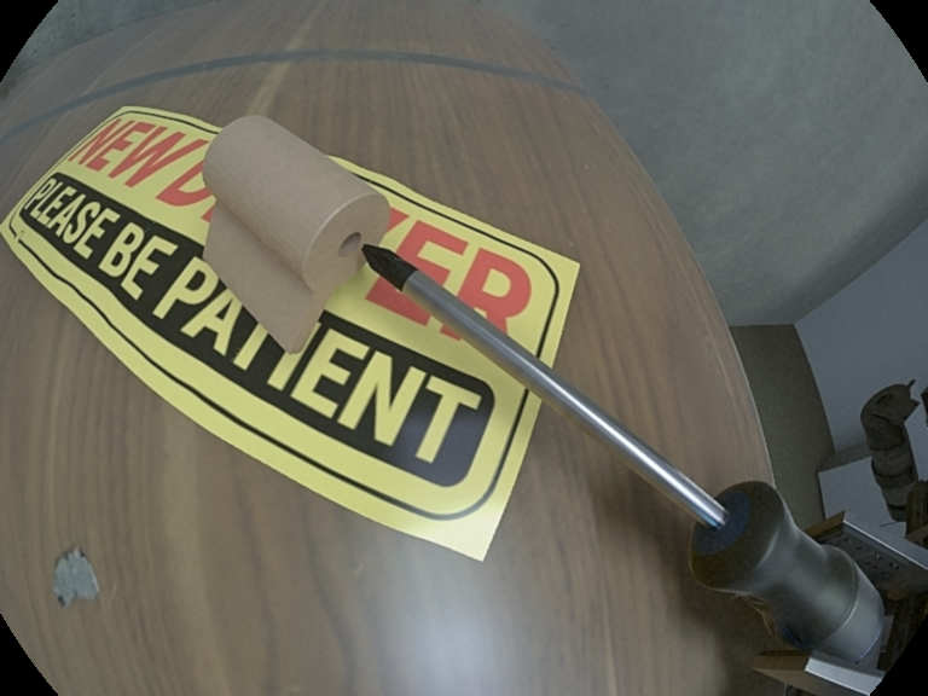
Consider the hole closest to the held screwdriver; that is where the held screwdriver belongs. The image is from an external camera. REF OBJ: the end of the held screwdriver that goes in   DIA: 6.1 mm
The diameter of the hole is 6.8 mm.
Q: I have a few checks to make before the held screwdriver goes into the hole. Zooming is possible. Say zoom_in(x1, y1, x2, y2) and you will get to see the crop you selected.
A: zoom_in(320, 170, 480, 330)
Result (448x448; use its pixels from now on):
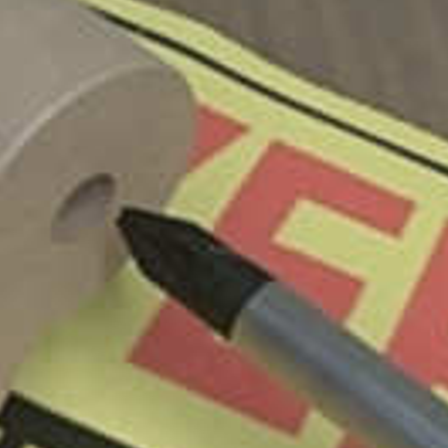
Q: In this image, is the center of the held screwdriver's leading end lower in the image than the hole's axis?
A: No
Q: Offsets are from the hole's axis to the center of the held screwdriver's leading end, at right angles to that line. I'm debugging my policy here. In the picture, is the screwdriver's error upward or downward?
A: Upward
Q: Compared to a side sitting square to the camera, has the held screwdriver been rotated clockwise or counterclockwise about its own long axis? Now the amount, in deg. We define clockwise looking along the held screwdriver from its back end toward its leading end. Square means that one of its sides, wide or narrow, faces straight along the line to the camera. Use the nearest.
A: Counterclockwise, 19°
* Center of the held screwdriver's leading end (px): (122, 214)
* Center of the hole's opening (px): (83, 209)
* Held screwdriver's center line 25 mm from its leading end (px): (374, 402)
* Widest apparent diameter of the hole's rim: 86 px
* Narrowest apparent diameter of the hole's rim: 40 px
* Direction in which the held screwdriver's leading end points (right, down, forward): [-0.79, -0.61, 0.13]
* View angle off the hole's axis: 62°
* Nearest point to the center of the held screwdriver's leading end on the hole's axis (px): (105, 227)
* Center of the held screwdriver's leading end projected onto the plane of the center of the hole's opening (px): (100, 196)
